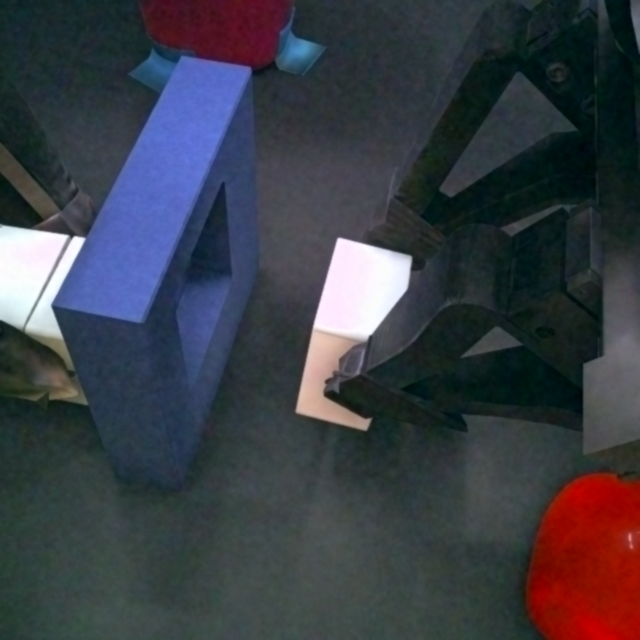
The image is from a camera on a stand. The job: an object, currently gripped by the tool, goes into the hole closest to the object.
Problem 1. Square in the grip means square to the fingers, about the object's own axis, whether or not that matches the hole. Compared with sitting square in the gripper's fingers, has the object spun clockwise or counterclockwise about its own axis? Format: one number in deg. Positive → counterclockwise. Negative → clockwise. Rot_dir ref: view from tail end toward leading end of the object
-9
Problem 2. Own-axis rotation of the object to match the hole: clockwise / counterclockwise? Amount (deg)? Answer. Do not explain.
counterclockwise, 8°
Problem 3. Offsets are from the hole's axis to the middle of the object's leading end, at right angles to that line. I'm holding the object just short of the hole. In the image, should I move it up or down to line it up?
up
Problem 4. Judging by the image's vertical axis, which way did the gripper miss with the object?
Down
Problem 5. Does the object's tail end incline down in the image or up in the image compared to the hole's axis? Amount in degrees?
down, 3°
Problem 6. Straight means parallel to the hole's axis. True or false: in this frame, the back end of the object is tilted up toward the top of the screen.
False
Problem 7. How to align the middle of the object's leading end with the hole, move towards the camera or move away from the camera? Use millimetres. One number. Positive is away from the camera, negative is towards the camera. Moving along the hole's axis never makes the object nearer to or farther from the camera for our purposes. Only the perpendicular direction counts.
-7.4
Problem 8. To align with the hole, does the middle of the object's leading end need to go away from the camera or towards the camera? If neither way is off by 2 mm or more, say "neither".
towards
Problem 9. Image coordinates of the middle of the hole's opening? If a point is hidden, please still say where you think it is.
(206, 287)
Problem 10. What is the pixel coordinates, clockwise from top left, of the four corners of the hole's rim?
(224, 175), (232, 279), (190, 395), (173, 298)
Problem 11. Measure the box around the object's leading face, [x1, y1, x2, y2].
[293, 232, 338, 417]
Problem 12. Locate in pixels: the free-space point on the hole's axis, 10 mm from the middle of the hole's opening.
(242, 294)
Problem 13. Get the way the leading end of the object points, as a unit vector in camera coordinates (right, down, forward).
[-0.97, -0.24, 0.02]
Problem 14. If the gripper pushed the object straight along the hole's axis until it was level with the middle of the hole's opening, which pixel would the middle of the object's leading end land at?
(210, 304)
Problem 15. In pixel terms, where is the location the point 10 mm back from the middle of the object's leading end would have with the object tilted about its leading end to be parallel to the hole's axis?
(351, 331)
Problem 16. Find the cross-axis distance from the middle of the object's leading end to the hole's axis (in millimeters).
8.6 mm
